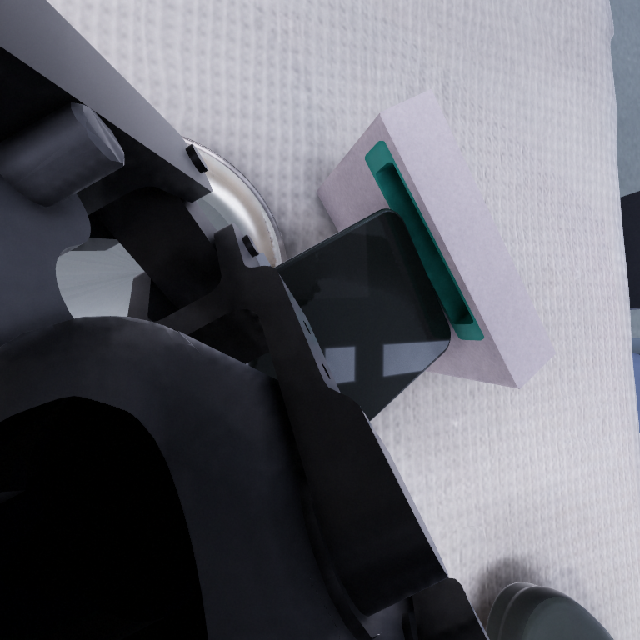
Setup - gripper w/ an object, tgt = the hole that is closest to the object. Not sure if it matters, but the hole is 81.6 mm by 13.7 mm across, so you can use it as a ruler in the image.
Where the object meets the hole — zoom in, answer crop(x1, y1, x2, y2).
crop(210, 30, 600, 420)
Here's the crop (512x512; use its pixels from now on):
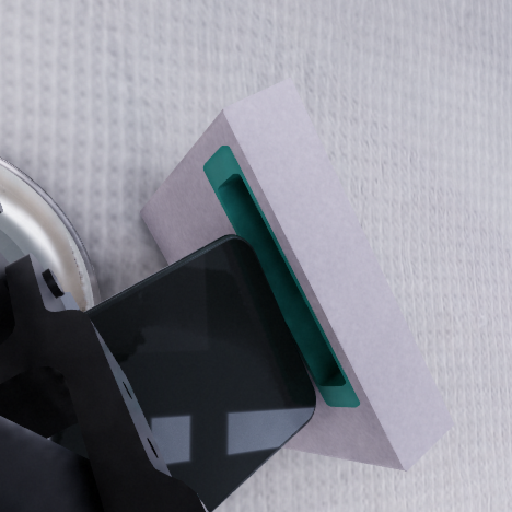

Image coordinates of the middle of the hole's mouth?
(282, 287)

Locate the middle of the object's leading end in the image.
(280, 323)

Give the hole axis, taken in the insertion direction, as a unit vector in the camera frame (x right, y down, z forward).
[0.79, -0.53, 0.30]

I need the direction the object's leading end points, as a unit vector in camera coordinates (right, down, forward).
[0.76, -0.51, 0.40]

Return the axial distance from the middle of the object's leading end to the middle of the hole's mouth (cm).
0.1

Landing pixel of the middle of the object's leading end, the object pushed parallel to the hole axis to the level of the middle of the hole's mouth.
(283, 321)

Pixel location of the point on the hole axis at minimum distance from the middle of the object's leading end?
(279, 289)

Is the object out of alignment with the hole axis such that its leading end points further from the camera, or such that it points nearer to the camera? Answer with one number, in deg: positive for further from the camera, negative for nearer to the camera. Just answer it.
5.9

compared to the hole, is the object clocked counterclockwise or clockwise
clockwise

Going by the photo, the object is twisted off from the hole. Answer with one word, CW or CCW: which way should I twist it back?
CCW

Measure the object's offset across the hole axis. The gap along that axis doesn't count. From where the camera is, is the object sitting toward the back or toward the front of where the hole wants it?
back

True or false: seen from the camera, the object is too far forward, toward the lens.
False

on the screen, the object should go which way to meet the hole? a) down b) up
b

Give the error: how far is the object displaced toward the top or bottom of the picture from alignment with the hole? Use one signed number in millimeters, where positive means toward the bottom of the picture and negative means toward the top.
+10 mm
